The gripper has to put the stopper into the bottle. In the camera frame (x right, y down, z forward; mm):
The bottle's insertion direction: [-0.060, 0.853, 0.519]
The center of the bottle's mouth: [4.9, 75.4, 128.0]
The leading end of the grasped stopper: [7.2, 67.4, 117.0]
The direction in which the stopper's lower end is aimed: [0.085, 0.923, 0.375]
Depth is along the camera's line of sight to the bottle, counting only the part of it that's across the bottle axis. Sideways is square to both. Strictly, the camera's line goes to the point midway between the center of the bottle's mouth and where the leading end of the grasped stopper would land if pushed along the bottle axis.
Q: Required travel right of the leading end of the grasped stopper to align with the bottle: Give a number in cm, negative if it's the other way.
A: -0.25

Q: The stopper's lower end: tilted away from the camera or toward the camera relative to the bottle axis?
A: toward

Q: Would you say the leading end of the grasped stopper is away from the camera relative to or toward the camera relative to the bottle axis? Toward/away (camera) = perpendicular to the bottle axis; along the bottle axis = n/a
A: toward

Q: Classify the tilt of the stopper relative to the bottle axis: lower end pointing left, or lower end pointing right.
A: right
